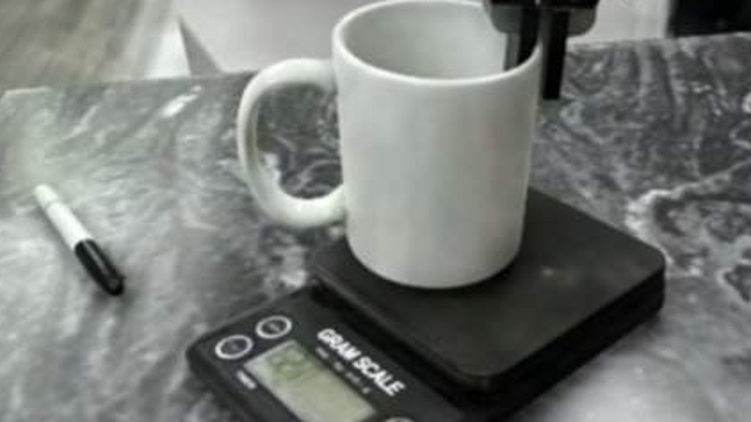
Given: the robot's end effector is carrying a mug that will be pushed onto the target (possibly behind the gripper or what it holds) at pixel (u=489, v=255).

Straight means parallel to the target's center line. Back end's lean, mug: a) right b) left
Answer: a
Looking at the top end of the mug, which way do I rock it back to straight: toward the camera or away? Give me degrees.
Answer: Away from the camera, 5°
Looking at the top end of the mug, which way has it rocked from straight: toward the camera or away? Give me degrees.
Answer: Toward the camera, 5°
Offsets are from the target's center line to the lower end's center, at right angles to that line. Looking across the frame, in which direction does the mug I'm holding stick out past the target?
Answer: To the left.
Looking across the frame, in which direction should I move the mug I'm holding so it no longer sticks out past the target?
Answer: To the right.
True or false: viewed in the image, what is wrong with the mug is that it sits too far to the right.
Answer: False
